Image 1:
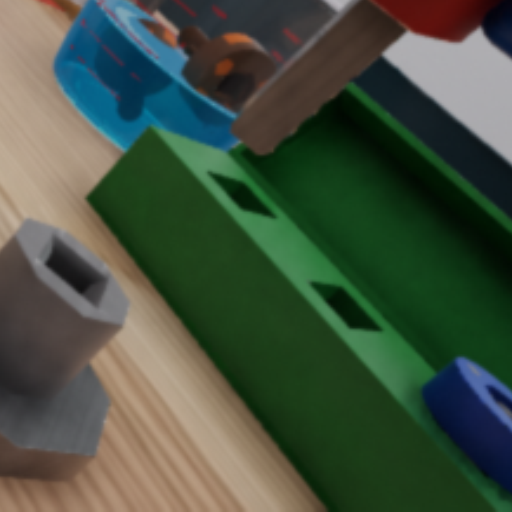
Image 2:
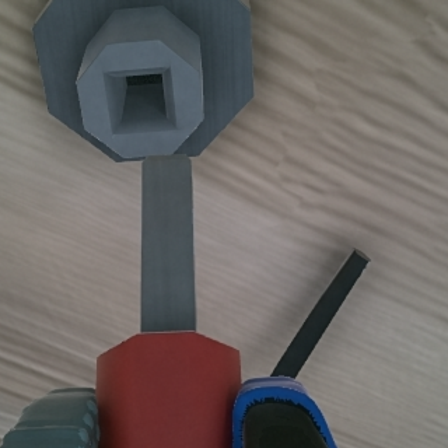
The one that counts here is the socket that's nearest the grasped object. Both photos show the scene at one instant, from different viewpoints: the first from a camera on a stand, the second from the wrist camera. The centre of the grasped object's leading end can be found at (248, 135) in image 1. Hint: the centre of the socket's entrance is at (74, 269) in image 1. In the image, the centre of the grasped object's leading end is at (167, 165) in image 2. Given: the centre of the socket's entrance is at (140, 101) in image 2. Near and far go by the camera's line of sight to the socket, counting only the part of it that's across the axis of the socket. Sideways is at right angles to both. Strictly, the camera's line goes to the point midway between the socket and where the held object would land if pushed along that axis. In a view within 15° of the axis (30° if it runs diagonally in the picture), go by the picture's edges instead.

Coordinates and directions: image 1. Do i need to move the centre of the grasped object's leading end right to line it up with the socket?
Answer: no

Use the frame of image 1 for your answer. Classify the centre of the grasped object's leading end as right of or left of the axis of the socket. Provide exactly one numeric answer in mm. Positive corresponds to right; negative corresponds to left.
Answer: 6

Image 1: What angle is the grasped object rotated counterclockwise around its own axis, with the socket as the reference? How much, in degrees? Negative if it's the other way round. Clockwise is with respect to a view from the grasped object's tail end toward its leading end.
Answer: -2

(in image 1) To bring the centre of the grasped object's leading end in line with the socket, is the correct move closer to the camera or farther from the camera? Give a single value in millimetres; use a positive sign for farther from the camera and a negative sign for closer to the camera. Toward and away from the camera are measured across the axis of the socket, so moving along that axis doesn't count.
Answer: -5

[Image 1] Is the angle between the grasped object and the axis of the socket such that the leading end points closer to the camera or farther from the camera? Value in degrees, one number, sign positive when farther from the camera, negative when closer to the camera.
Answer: 23

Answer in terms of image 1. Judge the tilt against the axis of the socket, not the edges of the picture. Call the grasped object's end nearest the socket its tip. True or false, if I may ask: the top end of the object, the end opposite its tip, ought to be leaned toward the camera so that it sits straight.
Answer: False
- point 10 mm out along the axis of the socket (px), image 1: (110, 229)
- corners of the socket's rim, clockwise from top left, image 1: (54, 235), (105, 278), (95, 305), (40, 259)
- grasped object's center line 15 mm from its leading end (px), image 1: (309, 78)
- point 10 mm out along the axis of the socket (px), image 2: (137, 123)
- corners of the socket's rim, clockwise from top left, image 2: (105, 74), (168, 69), (174, 127), (114, 132)
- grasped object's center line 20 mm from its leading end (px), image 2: (169, 273)
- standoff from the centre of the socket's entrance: 36 mm
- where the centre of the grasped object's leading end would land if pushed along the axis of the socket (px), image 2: (172, 77)
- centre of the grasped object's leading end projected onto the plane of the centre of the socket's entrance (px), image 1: (108, 285)
